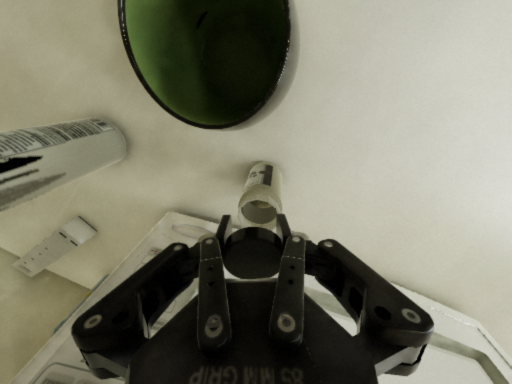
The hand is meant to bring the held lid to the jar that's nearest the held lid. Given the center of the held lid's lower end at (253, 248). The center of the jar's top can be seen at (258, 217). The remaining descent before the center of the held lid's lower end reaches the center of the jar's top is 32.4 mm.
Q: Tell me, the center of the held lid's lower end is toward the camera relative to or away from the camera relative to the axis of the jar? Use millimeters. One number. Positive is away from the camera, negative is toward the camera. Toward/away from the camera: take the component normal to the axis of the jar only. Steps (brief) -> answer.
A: Leading end at (253, 248), jar at (258, 217)
Gap along the axis ≈ 32.4 mm
Pushed straight on, it lands at (258, 222)
Its miss has a component of 5.2 px away from the camera
Scale that way ≈ 0.89 px/mm
Offset = 5.2 / 0.89 = 5.8 mm
Answer: 5.8

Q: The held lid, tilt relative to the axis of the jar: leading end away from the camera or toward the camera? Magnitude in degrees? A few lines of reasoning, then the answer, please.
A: If it were straight, the held lid would be seen about 46° from end-on
It's seen about 48° from end-on
Its back end leans 48 - 46 = 2° away from the camera, so its leading end points toward the camera
Answer: toward, 2°

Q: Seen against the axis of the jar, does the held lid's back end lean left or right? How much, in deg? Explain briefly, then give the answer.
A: Leading end at (253, 248)
10 mm back along its center line: (253, 259)
If it were straight, that would be at (252, 259)
The difference has a component of 1.7 px right
At about 1.41 px/mm, that's 1.7 / 1.41 = 1.2 mm
Its back end leans asin(1.2 / 10) = 7° that way, so its leading end points left
Answer: right, 7°

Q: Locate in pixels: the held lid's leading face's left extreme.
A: (224, 246)

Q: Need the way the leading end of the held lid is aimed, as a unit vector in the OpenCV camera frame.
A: [0.00, -0.51, 0.86]

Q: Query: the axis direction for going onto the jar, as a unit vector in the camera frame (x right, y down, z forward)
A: [0.12, -0.48, 0.87]

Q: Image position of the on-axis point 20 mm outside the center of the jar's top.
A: (255, 232)

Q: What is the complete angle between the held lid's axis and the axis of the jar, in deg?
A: 7°

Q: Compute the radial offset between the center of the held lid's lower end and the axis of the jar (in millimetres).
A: 5.9 mm
